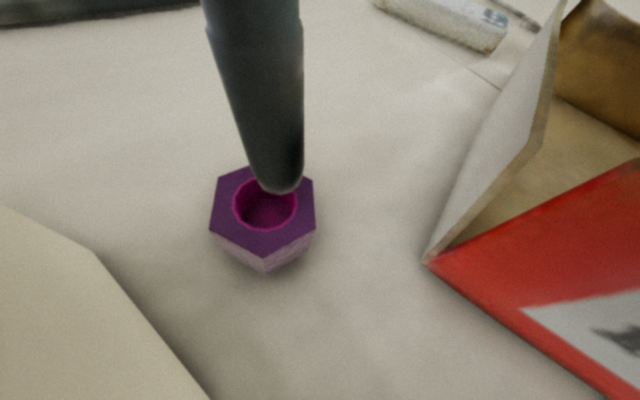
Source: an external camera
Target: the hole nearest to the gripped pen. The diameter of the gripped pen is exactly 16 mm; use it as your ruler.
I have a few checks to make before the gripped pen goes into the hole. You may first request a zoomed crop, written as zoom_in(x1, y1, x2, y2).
zoom_in(130, 0, 470, 340)
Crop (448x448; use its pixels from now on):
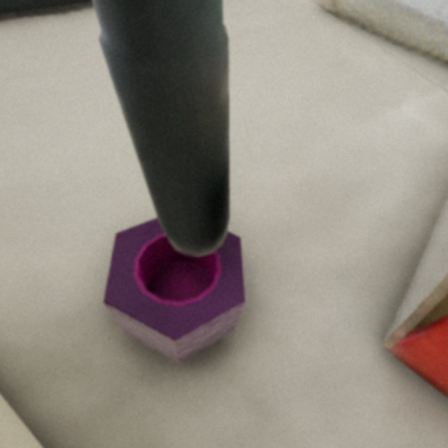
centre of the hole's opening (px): [178, 265]
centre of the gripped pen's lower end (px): [198, 234]
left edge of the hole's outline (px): [137, 266]
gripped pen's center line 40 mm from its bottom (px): [168, 55]
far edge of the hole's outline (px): [178, 233]
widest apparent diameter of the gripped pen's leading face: 58 px
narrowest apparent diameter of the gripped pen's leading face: 46 px
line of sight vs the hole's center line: 29°
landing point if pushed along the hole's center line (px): [197, 259]

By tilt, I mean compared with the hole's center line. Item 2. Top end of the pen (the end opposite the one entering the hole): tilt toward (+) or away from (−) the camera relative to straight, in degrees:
-2°

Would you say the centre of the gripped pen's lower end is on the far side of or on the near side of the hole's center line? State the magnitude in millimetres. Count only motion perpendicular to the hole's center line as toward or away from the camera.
far side, 2 mm

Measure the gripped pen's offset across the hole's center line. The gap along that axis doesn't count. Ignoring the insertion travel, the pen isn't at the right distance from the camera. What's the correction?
Bring it closer to the camera.

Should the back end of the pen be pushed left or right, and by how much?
Right, 6°

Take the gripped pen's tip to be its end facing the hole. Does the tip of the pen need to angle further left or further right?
Further left
